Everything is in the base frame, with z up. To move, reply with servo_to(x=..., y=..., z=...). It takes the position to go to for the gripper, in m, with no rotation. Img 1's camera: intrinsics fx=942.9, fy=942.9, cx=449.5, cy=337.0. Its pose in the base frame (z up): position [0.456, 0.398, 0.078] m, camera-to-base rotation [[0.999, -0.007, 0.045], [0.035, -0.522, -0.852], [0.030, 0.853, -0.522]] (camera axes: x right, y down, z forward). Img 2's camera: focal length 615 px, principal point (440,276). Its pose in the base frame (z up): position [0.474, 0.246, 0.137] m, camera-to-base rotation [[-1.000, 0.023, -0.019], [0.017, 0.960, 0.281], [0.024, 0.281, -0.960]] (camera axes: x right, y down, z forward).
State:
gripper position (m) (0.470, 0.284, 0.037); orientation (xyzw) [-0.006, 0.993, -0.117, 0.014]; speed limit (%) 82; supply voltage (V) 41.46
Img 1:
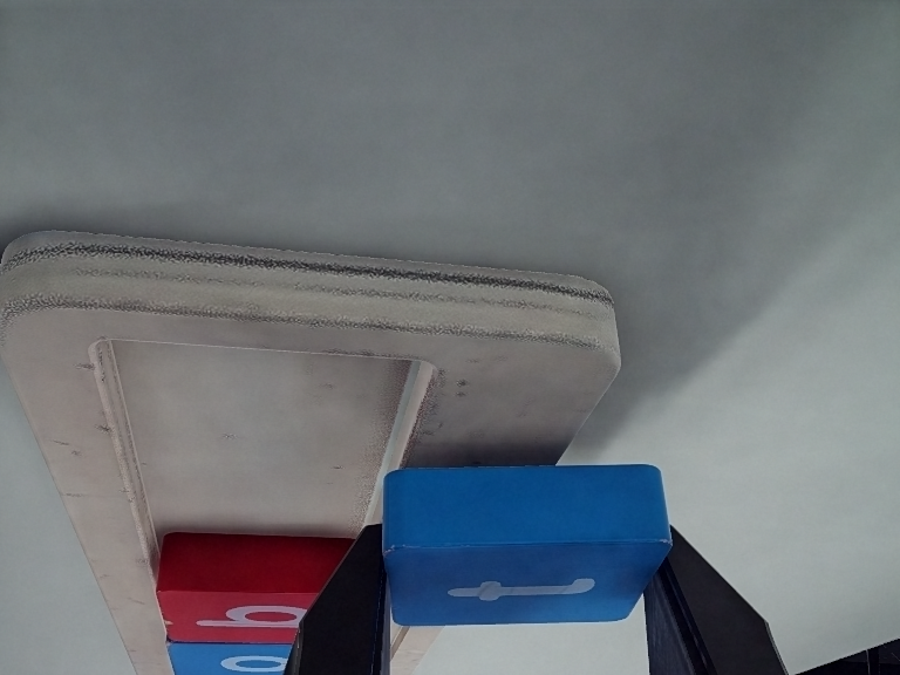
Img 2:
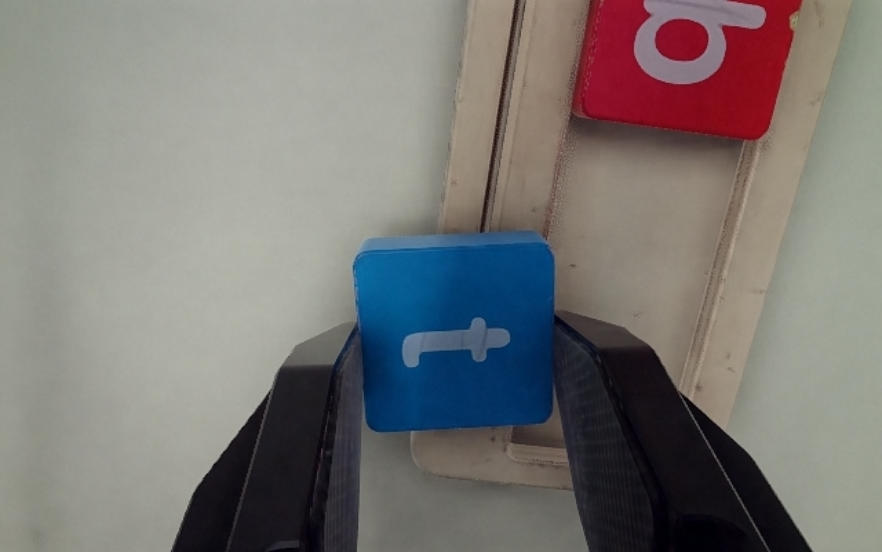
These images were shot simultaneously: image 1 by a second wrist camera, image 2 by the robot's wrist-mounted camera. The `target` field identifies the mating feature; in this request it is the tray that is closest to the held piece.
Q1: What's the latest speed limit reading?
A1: 82%

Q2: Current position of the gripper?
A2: (0.470, 0.284, 0.037)

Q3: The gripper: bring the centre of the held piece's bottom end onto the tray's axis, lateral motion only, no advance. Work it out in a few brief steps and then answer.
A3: Now at (0.470, 0.284, 0.037)
Move by (-0.032, 0.000, 0.000)
x: 0.470 - 0.032 = 0.438
y: 0.284 + 0.000 = 0.284
z: 0.037 + 0.000 = 0.037
So: servo_to(x=0.438, y=0.284, z=0.037)
